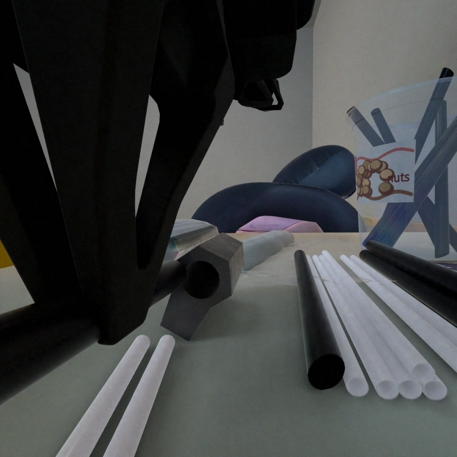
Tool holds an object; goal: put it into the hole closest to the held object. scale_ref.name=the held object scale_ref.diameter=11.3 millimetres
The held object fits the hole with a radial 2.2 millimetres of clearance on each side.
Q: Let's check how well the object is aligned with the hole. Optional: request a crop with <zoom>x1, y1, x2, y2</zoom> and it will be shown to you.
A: <zoom>100, 200, 230, 330</zoom>
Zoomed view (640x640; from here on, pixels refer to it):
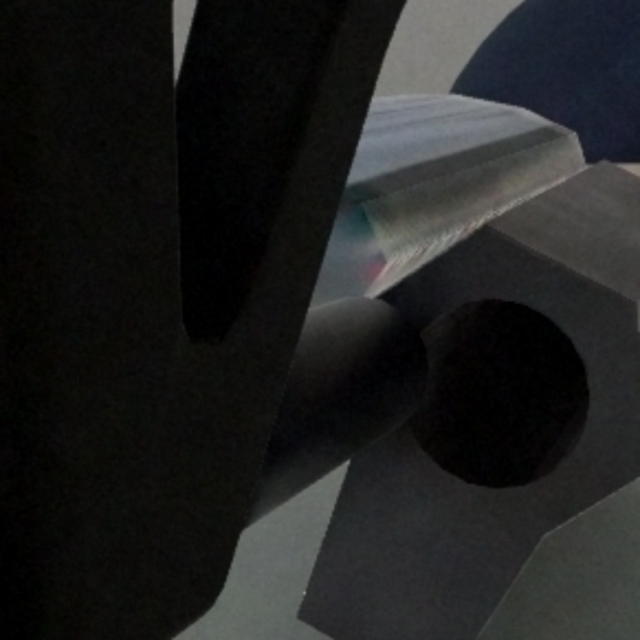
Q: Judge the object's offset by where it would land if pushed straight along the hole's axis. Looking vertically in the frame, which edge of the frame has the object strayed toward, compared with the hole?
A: The top edge
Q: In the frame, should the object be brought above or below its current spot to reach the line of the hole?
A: Below
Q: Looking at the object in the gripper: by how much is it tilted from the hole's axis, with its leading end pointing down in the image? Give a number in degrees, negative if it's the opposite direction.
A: 5
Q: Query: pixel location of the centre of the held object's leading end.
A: [360, 367]
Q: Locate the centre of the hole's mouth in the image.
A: [494, 394]
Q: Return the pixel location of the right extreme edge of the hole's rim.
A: [590, 398]
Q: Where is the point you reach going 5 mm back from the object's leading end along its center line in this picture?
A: [337, 378]
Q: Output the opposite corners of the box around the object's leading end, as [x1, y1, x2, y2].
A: [292, 296, 428, 438]
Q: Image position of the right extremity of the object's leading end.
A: [428, 369]
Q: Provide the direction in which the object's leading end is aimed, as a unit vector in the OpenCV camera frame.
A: [0.14, 0.01, 0.99]
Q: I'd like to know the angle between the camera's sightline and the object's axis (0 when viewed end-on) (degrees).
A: 22°
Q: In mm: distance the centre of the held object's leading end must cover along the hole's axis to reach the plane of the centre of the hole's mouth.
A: 3 mm
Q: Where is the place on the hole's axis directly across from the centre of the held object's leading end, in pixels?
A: [485, 404]
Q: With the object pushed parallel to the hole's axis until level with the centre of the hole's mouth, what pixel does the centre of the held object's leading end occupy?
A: [373, 358]
